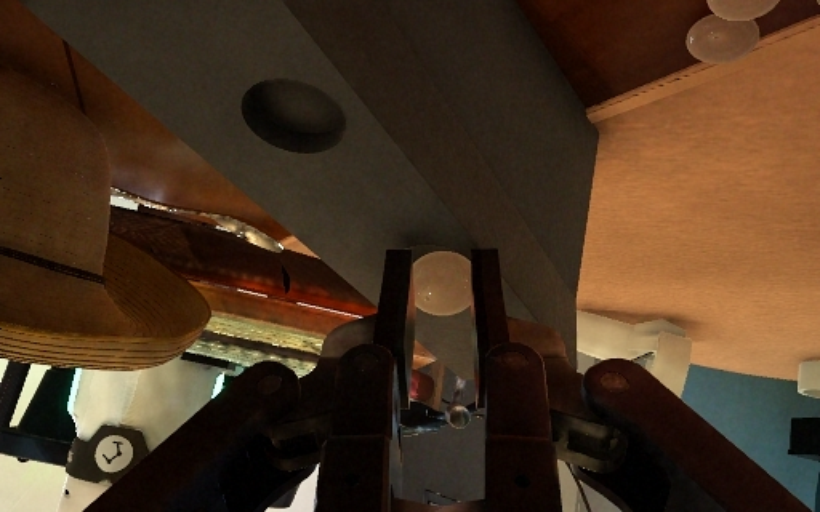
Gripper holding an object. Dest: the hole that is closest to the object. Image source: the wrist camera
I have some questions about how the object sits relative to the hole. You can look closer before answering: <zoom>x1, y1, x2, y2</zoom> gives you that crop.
<zoom>330, 180, 530, 380</zoom>
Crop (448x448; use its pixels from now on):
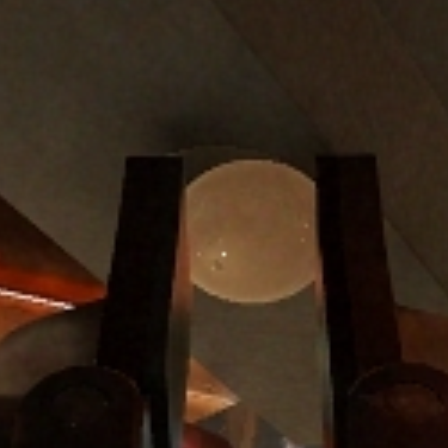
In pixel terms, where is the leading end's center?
[252, 212]
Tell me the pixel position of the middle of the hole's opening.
[228, 193]
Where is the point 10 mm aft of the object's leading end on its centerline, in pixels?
[251, 264]
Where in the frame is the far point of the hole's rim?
[223, 235]
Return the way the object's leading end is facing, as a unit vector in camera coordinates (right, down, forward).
[0.06, -0.59, 0.81]
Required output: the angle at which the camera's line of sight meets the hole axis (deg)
60°
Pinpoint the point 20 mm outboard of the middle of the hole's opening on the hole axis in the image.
[211, 335]
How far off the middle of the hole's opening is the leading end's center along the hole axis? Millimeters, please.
5 mm
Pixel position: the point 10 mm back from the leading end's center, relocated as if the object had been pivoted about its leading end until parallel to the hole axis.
[245, 285]
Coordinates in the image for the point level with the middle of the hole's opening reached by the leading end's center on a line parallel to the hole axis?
[256, 175]
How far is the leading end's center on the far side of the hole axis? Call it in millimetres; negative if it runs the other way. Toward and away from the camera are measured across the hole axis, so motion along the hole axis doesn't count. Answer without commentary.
-5
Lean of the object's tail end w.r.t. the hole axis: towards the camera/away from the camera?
towards
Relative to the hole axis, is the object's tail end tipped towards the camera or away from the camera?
towards
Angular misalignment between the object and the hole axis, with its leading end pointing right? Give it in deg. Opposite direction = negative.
-2
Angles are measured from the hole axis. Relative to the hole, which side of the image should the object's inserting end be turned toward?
Right
